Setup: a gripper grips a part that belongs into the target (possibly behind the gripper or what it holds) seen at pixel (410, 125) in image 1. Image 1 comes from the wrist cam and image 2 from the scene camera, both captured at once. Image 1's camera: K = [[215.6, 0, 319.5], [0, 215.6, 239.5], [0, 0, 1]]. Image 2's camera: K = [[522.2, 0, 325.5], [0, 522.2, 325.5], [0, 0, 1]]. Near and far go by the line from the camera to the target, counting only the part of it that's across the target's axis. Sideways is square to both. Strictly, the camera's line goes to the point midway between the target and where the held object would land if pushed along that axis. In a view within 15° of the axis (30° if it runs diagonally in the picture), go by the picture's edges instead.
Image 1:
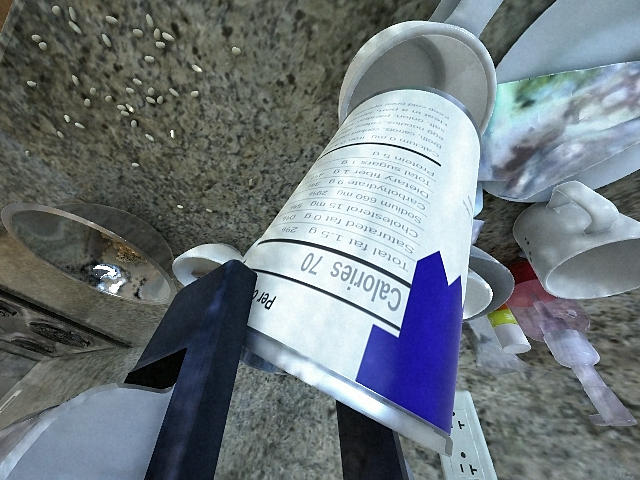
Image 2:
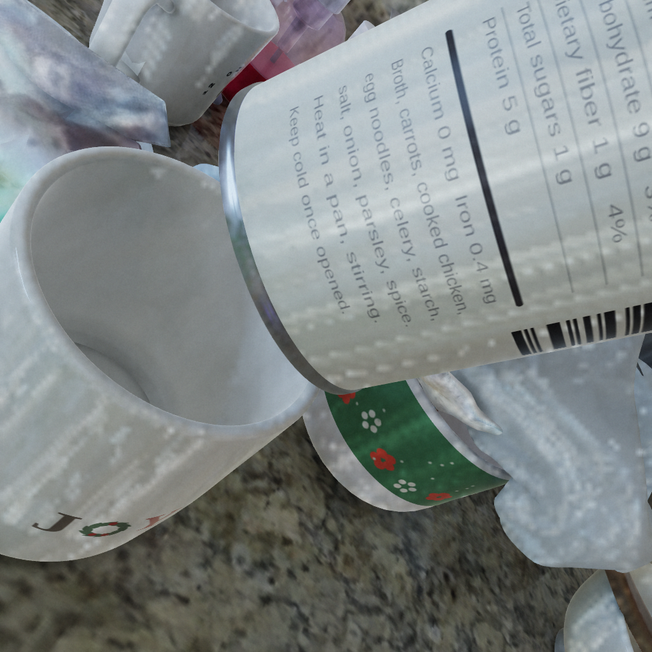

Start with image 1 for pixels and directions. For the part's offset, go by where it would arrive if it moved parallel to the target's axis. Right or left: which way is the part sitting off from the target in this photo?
left
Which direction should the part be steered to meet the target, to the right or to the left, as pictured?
It should be steered to the right.
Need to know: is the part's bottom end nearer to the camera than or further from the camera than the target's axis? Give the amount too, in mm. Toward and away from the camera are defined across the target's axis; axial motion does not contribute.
Further, 4.4 mm
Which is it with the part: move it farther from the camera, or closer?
Move it closer to the camera, 4.4 mm.
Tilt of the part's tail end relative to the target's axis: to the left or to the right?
Left
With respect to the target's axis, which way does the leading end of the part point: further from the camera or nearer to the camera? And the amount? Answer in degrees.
Nearer, 0.7°
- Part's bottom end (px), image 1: [398, 161]
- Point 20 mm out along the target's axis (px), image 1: [417, 135]
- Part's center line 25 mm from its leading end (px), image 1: [386, 191]
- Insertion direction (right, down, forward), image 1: [0.13, -0.67, 0.73]
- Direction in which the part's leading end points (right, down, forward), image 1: [0.42, -0.77, 0.48]
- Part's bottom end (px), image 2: [314, 242]
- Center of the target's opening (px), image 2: [202, 278]
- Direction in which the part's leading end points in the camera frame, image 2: [-0.89, 0.22, 0.40]
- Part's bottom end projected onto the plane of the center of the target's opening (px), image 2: [248, 303]
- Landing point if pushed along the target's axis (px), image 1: [392, 144]
